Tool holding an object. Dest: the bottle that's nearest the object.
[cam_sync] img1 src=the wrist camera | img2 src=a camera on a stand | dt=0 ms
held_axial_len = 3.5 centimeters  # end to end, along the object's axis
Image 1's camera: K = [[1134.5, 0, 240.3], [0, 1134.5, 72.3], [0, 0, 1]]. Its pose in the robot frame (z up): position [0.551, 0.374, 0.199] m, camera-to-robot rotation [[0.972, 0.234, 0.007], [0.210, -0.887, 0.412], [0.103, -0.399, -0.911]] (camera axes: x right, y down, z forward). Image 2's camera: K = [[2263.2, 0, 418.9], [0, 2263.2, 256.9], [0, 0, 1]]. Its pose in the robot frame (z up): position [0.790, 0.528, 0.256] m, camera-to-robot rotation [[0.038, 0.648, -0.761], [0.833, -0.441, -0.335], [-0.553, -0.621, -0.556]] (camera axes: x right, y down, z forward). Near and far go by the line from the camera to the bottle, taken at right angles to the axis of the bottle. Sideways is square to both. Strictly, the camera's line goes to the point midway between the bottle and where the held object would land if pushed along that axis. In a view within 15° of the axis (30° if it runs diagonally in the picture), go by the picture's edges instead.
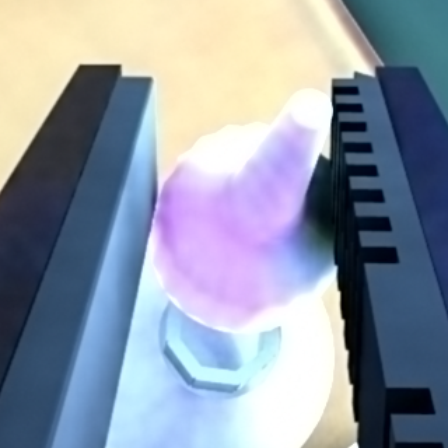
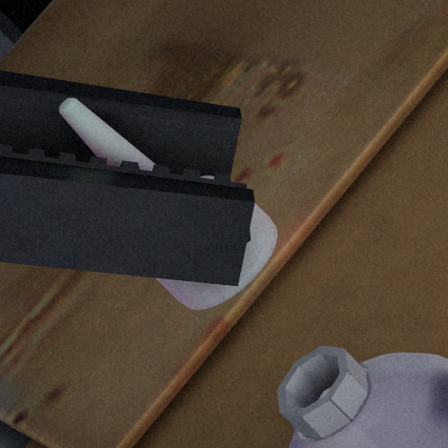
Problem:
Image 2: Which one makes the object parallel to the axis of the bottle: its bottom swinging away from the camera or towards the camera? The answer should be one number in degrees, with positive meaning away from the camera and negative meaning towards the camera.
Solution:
-1
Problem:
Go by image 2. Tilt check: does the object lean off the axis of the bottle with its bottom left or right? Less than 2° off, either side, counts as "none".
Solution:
none
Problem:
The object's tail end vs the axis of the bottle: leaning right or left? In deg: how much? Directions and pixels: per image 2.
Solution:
left, 1°
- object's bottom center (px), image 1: (239, 243)
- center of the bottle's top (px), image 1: (223, 326)
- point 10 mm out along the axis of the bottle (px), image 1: (232, 306)
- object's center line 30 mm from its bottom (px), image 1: (291, 132)
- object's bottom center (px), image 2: (232, 266)
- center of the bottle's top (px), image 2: (312, 380)
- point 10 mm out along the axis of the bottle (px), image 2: (270, 337)
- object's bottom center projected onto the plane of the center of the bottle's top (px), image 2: (328, 365)
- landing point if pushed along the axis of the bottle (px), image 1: (218, 298)
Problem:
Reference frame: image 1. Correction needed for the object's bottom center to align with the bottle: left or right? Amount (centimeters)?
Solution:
right, 0.06 cm
